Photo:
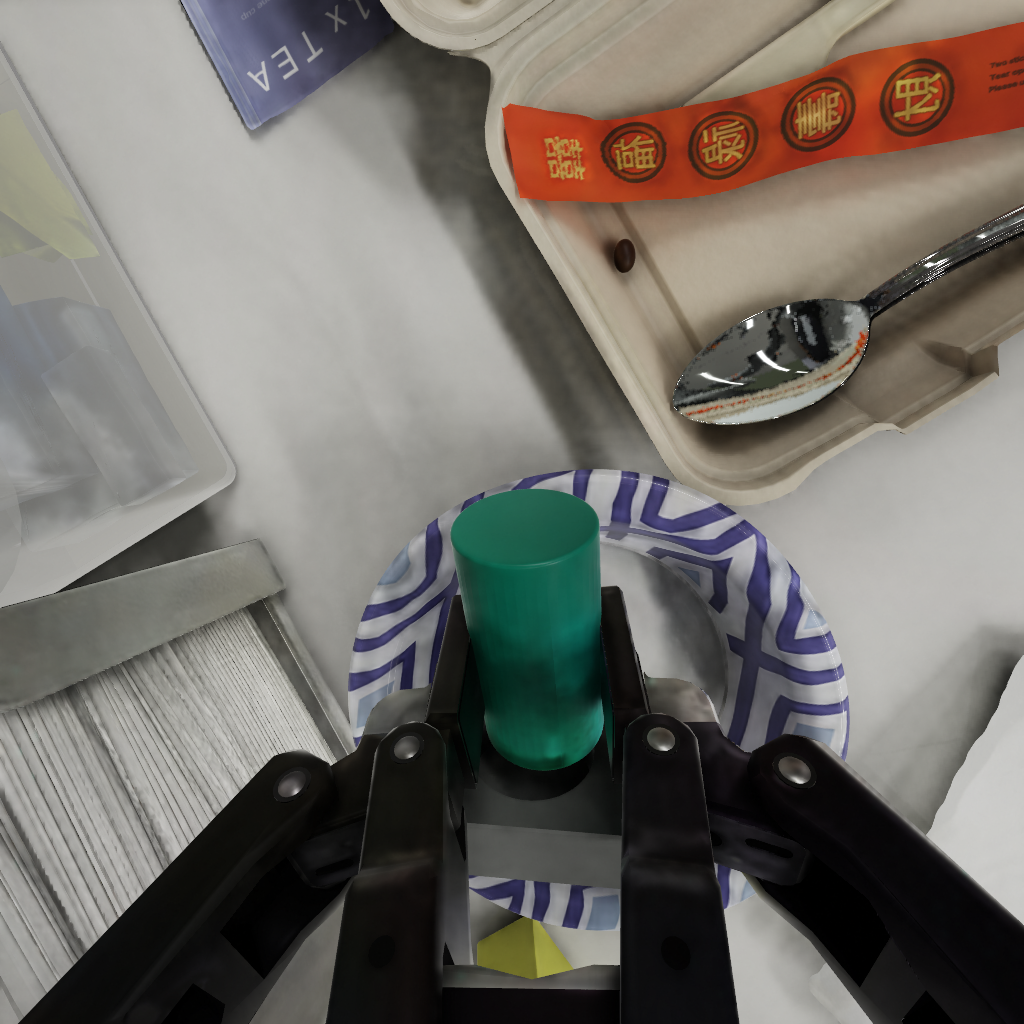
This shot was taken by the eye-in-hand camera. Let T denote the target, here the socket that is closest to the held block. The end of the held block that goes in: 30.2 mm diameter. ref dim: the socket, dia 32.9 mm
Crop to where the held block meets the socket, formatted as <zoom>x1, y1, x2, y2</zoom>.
<zoom>290, 440, 720, 870</zoom>
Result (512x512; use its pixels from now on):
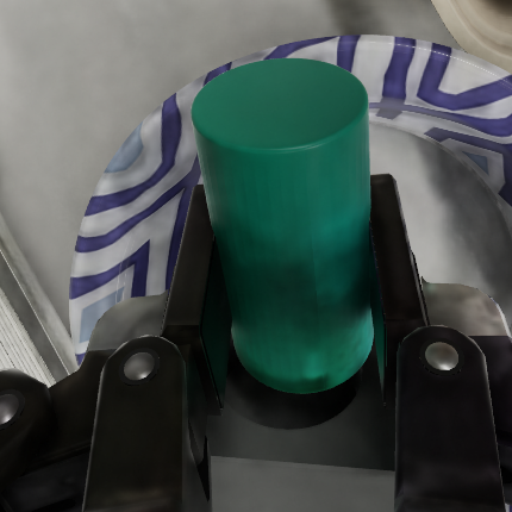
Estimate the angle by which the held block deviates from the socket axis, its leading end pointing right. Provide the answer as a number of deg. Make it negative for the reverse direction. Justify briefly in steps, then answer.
Leading end at (302, 331)
50 mm back along its center line: (285, 141)
If it were straight, that would be at (305, 125)
The difference has a component of 20.1 px left
At about 5.57 px/mm, that's 20.1 / 5.57 = 3.6 mm
Its rear end leans asin(3.6 / 50) = 4° that way, so its leading end points right
Final answer: +4
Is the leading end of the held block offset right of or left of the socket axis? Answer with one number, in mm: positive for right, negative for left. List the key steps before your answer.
Leading end at (302, 331), socket at (287, 362)
Gap along the axis ≈ 9.6 mm
Pushed straight in, it lands at (302, 363)
Its miss has a component of 14.8 px right
Scale that way ≈ 4.51 px/mm
Offset = 14.8 / 4.51 = 3.3 mm
Final answer: +3.3
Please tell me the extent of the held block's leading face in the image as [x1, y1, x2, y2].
[233, 277, 373, 395]
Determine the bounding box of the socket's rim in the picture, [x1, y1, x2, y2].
[213, 309, 362, 429]
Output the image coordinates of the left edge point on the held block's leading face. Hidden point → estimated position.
(233, 332)
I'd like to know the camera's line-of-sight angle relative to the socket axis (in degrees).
42
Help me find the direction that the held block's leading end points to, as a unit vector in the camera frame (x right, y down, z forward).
[0.09, 0.86, 0.50]
